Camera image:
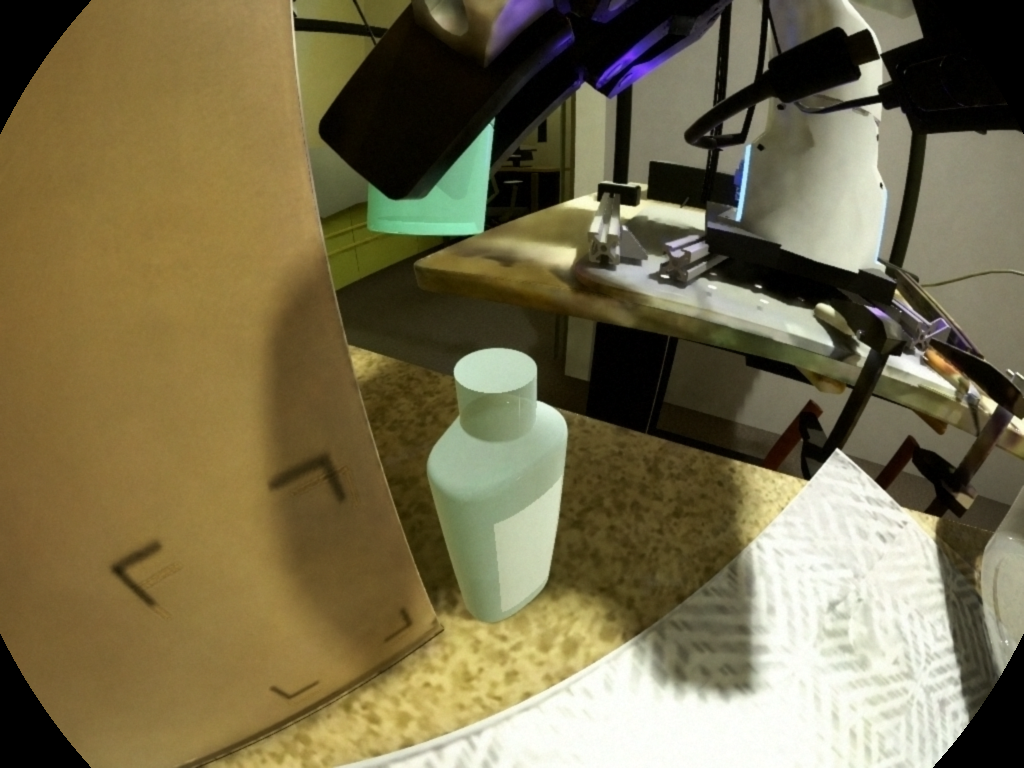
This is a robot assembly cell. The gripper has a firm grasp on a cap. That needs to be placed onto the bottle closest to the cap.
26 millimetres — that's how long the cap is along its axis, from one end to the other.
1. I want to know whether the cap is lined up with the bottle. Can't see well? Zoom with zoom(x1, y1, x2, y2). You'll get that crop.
zoom(230, 170, 550, 490)
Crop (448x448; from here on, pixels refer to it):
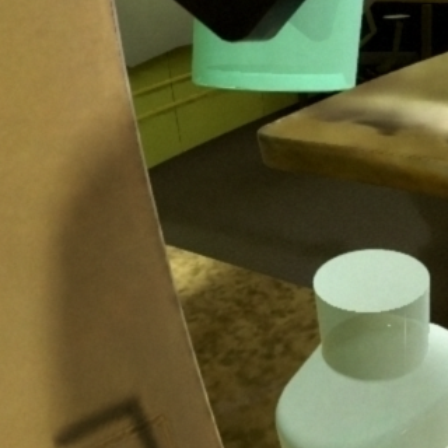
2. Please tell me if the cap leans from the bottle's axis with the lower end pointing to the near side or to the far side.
Near side
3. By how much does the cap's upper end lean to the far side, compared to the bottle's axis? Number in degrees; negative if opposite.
6
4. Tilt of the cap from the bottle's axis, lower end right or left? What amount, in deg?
Left, 8 deg
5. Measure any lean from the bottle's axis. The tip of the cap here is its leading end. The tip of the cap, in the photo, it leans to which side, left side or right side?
left
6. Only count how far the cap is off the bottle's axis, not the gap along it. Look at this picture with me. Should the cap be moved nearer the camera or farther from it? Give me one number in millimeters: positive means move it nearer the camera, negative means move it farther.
+6.3 mm
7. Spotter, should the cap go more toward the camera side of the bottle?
Yes
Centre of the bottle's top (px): (371, 278)
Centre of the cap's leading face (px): (273, 83)
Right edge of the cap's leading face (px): (355, 87)
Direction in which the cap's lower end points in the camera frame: [-0.10, 0.88, 0.46]
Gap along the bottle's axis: 29.0 mm
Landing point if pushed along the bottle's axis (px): (293, 263)
